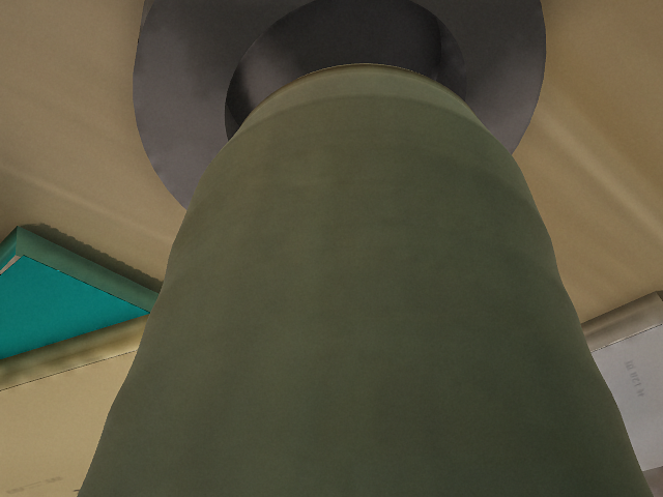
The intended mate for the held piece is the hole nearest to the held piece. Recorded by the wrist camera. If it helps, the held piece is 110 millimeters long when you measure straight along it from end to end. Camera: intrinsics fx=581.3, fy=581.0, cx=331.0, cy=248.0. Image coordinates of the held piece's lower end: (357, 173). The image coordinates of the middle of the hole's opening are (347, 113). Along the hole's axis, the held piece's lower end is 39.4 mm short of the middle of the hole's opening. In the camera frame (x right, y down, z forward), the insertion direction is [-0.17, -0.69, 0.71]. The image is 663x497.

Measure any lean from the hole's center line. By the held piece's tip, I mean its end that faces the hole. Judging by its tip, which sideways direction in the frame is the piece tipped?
Right

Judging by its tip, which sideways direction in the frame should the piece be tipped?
Left

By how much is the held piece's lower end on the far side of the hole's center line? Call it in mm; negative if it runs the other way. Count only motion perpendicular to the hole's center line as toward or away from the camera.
-8.4

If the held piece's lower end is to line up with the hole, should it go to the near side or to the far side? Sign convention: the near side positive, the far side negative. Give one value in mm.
-8.4

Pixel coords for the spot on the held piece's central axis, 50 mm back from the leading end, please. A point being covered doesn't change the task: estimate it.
(358, 337)

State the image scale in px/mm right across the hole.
3.3

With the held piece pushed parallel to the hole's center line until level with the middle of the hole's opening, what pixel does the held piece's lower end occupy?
(330, 94)

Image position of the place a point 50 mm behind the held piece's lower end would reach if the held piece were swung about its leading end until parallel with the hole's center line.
(410, 332)
